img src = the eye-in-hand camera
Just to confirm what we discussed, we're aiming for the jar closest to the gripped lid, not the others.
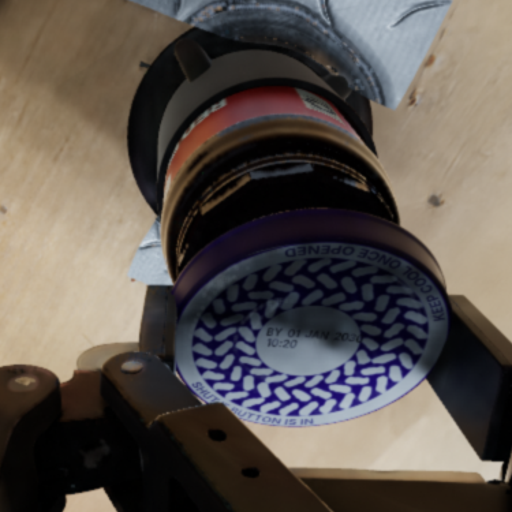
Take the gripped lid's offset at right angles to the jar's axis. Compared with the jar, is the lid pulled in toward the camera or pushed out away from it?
Pushed out
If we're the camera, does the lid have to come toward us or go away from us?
toward us
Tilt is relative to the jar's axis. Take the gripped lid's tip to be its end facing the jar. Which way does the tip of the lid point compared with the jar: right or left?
Right
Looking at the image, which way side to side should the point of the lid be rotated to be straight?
Left
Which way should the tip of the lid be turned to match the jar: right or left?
Left
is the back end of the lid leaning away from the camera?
yes
